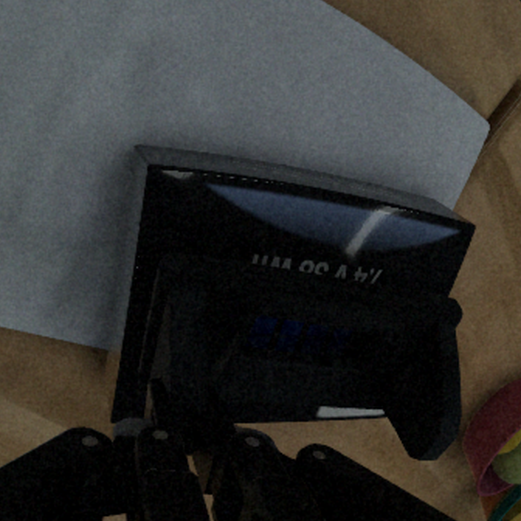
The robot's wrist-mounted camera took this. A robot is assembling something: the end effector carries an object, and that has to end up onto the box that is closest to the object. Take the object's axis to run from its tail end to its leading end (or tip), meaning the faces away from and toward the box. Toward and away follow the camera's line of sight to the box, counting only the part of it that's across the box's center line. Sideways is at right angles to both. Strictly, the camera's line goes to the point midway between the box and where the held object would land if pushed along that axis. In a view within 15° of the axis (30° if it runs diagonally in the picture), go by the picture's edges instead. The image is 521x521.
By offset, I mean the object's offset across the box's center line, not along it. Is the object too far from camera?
No
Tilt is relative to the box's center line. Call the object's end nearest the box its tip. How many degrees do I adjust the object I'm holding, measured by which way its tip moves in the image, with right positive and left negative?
-12.8°
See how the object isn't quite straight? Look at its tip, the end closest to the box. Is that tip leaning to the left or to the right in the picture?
Right
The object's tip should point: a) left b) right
a
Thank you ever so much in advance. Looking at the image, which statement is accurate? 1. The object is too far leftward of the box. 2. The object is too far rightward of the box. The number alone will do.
1
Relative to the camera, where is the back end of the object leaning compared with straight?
Away from the camera
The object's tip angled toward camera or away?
toward
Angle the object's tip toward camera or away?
away
